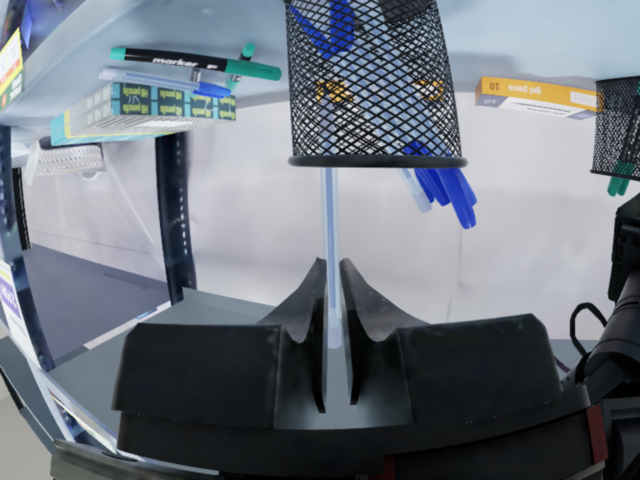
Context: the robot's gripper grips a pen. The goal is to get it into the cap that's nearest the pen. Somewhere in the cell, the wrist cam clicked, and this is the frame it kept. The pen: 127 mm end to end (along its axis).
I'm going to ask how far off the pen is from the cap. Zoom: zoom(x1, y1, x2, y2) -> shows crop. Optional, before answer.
zoom(280, 20, 380, 120)
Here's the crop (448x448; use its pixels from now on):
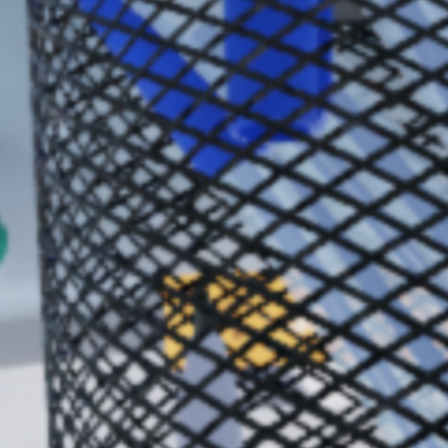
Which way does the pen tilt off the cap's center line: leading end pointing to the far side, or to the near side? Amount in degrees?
Far side, 3.2°
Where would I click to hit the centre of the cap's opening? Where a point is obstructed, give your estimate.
(274, 132)
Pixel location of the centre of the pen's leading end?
(203, 281)
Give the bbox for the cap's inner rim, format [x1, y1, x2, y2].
[237, 120, 310, 142]
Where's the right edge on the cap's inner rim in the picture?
(311, 131)
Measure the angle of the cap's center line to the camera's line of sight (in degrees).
71.7°
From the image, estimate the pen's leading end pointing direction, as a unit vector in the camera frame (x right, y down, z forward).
[-0.04, -0.98, -0.21]
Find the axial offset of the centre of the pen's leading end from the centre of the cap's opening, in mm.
16 mm
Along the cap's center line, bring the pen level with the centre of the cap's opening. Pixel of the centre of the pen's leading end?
(199, 131)
